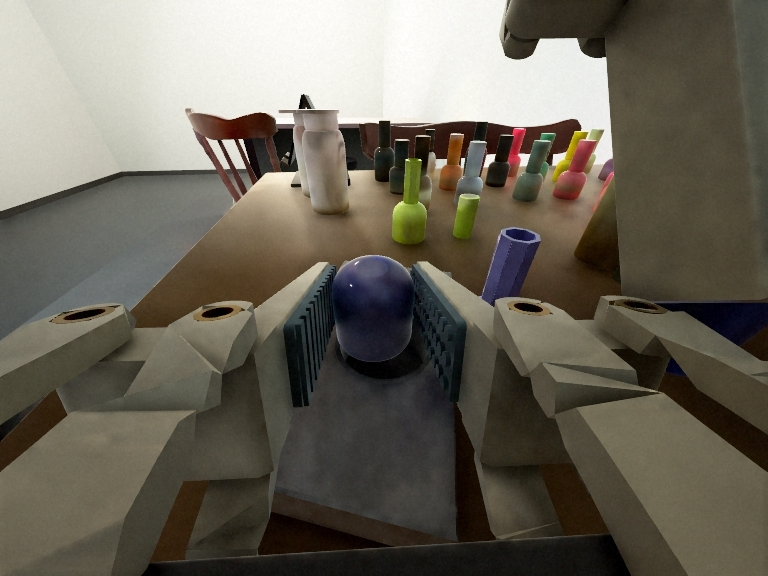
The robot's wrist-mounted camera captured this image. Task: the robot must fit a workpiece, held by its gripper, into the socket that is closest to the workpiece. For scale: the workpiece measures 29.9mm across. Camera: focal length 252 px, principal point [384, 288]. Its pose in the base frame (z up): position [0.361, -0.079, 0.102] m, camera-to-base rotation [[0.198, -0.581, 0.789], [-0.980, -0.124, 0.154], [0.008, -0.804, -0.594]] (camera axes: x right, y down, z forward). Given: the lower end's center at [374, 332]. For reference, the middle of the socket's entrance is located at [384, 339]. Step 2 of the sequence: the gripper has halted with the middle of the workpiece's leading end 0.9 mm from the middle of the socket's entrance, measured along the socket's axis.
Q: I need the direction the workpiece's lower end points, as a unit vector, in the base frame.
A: [0.07, 0.01, -1.00]
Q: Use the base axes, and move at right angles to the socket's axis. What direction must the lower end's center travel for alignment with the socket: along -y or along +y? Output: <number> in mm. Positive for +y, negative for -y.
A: -4.7
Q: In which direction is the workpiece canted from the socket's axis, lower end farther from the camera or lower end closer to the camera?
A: farther
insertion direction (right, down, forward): [-0.01, 0.80, 0.59]
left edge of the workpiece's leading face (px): [338, 332]
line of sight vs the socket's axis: 42°
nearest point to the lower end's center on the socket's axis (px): [384, 338]
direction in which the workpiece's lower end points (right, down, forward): [-0.01, 0.76, 0.65]
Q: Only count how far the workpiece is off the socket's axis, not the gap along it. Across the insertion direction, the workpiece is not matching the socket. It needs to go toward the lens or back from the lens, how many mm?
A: Toward the lens, 3.3 mm.
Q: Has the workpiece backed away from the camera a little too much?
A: Yes
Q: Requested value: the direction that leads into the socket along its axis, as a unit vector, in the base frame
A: [0.00, 0.00, -1.00]
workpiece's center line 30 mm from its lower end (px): [372, 273]
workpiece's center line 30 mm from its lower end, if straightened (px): [373, 270]
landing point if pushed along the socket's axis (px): [374, 334]
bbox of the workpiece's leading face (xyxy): [338, 306, 410, 364]
